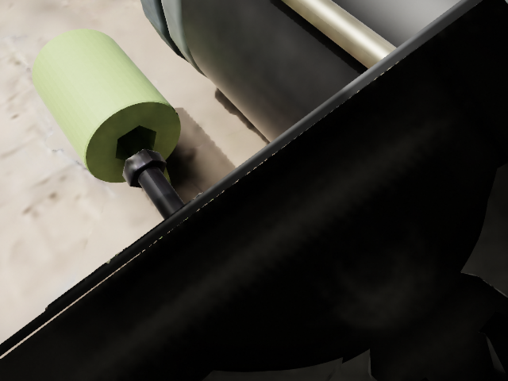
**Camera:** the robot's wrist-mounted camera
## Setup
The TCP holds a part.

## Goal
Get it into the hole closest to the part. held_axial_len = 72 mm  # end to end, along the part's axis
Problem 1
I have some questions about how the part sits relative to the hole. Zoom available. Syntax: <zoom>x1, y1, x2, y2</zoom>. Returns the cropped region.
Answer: <zoom>80, 100, 200, 220</zoom>
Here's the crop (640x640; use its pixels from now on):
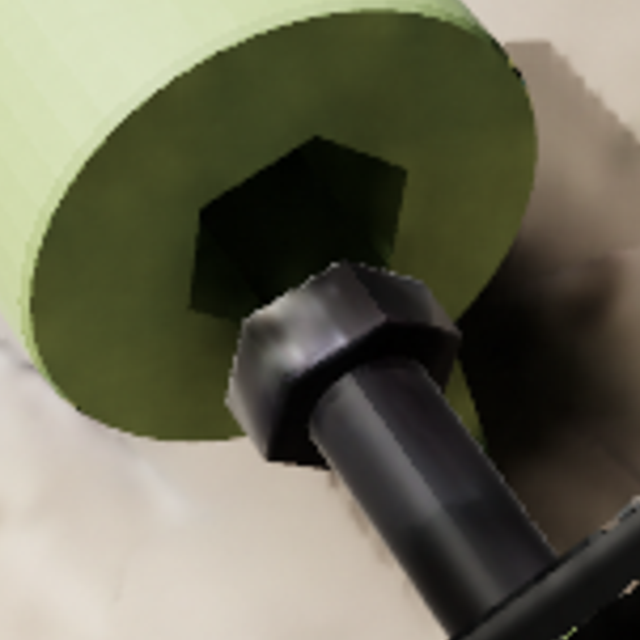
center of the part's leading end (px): [321, 336]
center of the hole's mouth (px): [299, 238]
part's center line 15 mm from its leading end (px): [451, 523]
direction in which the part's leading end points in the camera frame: [-0.58, -0.72, 0.38]
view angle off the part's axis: 56°
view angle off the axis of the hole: 50°
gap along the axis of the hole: 3.8 mm
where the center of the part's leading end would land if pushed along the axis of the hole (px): [290, 294]
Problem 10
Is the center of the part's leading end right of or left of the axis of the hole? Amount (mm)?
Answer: left, 2.3 mm
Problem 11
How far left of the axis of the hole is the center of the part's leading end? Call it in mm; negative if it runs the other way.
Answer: 2.3
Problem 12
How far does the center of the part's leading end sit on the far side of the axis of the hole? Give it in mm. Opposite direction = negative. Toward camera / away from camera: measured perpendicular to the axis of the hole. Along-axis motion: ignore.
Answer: 3.6
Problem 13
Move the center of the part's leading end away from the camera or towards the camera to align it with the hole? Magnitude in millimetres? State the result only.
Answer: towards, 3.6 mm
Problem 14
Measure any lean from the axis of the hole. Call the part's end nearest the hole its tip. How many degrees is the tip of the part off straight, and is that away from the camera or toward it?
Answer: 4°, toward the camera
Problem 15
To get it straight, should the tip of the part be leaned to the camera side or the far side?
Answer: Lean it 4° to the far side.
